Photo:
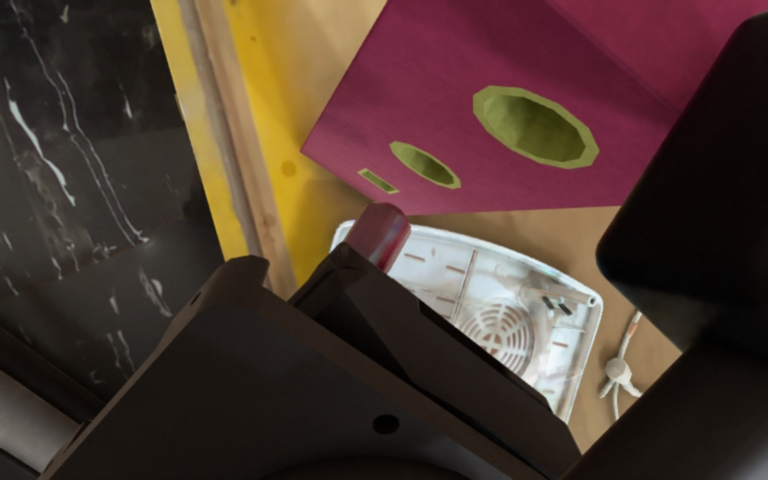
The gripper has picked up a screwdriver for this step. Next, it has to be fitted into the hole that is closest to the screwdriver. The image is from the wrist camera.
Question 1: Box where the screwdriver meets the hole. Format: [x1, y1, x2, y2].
[330, 110, 500, 280]
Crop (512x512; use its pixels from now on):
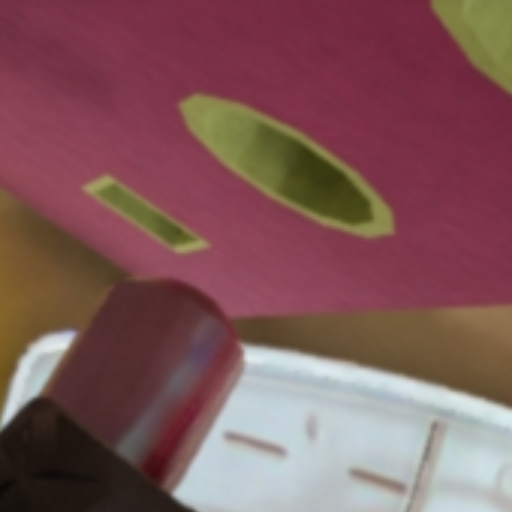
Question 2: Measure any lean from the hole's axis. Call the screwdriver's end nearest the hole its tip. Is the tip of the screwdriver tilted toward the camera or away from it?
away
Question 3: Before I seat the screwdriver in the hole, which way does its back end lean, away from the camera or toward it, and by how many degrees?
Toward the camera, by 16 degrees.
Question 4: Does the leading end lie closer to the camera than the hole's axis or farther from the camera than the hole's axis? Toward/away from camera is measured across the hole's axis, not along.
farther
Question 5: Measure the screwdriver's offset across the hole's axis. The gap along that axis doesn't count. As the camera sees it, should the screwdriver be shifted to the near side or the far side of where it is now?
the near side
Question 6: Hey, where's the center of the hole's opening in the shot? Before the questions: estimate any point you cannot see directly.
(285,168)
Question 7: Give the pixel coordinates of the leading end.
(188,306)
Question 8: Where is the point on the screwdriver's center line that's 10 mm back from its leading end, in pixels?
(152,366)
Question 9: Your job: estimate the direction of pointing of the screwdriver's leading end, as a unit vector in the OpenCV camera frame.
[0.47, -0.80, 0.37]
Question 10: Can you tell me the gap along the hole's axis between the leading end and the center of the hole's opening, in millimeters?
21
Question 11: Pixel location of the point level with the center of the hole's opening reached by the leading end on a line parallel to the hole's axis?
(269,172)
